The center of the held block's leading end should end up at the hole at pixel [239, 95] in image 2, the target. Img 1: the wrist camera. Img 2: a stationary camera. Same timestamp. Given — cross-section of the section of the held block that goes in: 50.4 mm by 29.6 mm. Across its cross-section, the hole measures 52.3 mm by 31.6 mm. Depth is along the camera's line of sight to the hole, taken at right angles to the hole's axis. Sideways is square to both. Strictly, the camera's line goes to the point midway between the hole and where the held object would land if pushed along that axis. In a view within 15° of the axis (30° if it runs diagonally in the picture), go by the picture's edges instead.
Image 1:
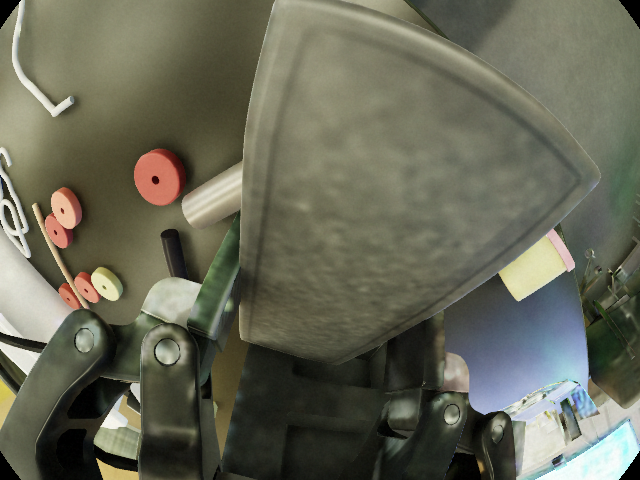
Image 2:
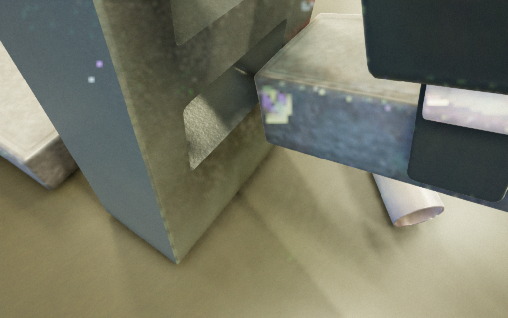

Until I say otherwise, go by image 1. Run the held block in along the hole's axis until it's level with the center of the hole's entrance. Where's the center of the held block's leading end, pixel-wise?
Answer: (292,333)

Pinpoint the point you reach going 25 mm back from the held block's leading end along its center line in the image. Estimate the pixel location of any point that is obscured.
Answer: (306,310)

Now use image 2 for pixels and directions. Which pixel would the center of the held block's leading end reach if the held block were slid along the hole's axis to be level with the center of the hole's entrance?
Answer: (279,69)

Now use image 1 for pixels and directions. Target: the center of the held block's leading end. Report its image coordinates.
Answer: (295,327)

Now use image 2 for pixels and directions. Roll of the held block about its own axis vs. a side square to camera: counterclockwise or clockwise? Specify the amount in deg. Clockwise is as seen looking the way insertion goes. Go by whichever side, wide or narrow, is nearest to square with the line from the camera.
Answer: 34 degrees counterclockwise

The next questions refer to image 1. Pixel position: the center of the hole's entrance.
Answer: (344,358)

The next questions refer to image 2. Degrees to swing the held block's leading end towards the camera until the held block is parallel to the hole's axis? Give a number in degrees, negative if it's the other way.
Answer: 14

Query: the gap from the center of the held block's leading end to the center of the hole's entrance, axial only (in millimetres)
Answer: 5.4

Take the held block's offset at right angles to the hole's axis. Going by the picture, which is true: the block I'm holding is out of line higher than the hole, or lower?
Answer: higher

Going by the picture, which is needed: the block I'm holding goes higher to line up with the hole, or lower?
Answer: lower

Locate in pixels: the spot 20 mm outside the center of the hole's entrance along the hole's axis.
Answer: (291,124)

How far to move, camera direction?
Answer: 25.9 mm toward the camera.

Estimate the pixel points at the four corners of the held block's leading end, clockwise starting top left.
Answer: (249,75), (317,11), (321,76), (264,143)

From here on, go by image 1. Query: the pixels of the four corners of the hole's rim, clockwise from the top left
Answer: (297,323), (384,342), (391,390), (291,375)

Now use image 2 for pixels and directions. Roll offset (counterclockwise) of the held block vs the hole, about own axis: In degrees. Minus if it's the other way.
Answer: -2

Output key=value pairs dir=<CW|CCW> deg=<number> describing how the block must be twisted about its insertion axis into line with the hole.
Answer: dir=CCW deg=2

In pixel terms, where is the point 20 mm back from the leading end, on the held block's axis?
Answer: (340,83)

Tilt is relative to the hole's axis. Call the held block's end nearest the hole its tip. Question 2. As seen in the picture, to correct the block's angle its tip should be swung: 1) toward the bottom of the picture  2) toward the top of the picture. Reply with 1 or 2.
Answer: 2

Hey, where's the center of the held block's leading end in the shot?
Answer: (291,75)
